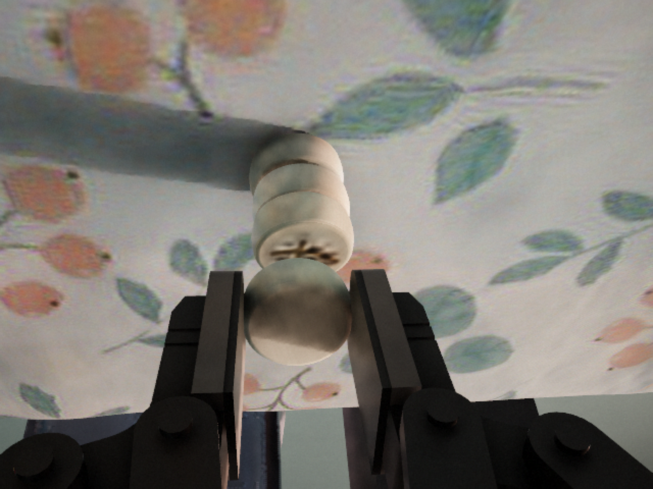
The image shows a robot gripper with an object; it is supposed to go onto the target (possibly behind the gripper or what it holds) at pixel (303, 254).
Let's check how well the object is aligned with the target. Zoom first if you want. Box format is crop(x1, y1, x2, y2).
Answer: crop(180, 210, 400, 430)
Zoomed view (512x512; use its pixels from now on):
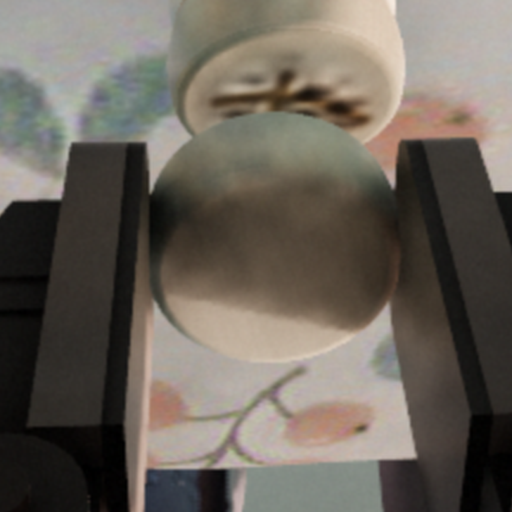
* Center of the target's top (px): [288, 103]
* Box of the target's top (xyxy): [173, 27, 403, 170]
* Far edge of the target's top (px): [292, 171]
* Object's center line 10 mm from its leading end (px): [275, 272]
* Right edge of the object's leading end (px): [391, 198]
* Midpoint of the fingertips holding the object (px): [276, 264]
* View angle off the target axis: 52°
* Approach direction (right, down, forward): [-0.08, -0.78, 0.63]
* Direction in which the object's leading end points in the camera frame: [-0.09, -0.53, 0.84]
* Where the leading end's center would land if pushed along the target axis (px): [265, 116]

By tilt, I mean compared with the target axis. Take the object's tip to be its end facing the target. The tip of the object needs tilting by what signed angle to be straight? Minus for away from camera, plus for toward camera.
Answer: +19°

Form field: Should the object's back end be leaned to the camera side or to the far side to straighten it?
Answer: The back end should be leaned 19° to the far side.

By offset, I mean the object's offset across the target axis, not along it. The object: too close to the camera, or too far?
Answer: Too far
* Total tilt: 19°
